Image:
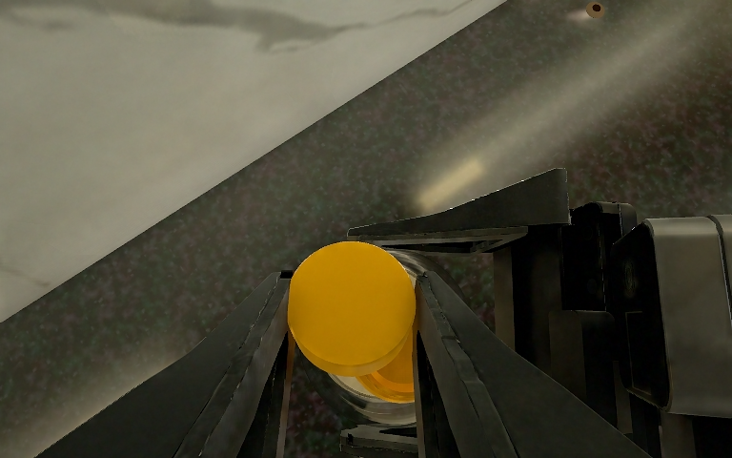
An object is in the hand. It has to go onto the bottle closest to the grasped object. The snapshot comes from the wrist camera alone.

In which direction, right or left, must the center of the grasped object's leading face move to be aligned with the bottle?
Right
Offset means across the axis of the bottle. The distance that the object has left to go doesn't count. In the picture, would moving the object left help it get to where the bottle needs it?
No
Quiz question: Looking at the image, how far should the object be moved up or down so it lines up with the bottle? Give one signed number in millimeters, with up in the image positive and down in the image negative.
-8 mm
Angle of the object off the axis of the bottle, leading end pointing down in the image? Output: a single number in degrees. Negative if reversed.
15
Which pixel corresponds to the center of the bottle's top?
[406, 346]
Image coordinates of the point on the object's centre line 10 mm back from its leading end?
[350, 302]
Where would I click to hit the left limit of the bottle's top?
[356, 346]
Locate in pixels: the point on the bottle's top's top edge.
[405, 296]
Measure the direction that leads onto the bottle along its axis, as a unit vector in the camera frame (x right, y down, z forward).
[-0.02, 0.21, 0.98]
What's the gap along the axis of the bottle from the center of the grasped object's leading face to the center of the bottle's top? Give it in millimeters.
Unclear from nearly end-on: probably 0 to 13 mm. A look from the side would help.
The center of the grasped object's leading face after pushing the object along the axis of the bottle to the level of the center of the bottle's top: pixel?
[351, 314]
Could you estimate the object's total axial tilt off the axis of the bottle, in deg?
15
